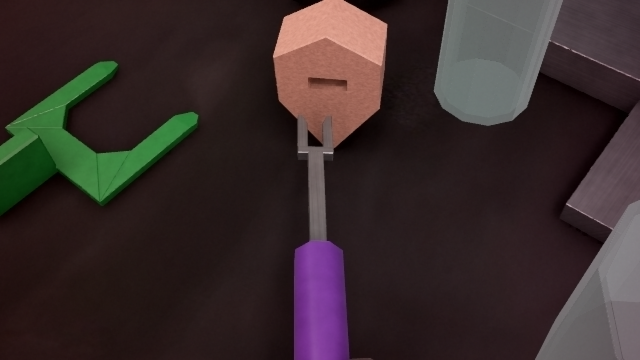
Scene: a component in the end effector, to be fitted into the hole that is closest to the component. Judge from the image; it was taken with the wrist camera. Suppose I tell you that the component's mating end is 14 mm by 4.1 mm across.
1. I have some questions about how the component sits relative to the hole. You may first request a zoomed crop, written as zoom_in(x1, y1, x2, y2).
zoom_in(220, 50, 410, 240)
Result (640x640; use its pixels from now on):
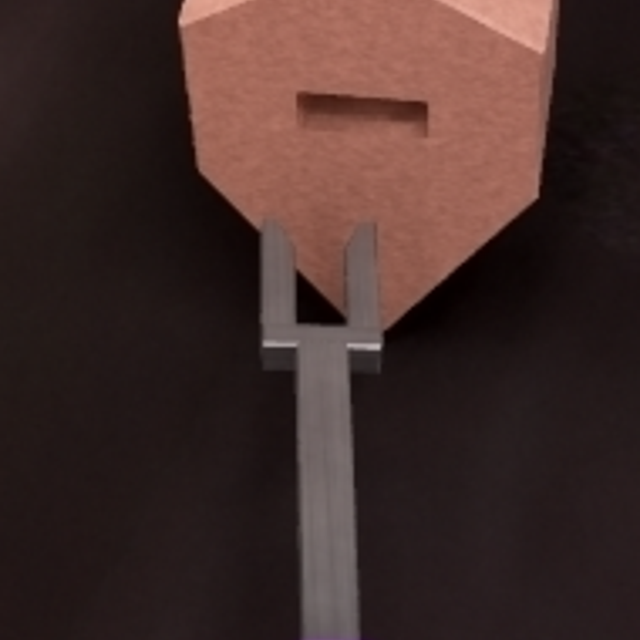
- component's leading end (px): [317, 231]
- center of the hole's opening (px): [362, 115]
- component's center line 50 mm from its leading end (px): [326, 543]
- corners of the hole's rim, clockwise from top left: [295, 91], [428, 101], [428, 139], [298, 128]
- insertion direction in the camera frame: [0.15, -0.79, 0.59]
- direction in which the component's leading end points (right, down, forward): [-0.03, -0.73, 0.68]
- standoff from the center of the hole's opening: 11.8 mm
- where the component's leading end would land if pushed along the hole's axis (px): [332, 161]

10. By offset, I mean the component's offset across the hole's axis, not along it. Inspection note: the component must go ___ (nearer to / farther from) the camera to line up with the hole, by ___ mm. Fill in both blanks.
Nearer to, 9.1 mm

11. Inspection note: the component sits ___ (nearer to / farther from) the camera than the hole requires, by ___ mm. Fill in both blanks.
Farther from, 9.1 mm

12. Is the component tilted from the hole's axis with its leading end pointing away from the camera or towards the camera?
away

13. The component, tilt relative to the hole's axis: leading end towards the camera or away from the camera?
away

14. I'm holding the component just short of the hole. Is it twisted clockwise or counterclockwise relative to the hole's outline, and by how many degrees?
Clockwise, 5.5 degrees.

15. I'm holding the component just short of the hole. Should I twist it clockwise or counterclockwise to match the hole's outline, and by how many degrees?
Counterclockwise, 5.5 degrees.

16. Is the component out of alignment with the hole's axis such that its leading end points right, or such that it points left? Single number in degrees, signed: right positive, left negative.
-9.0

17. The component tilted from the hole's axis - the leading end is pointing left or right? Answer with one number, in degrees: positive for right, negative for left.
-9.0
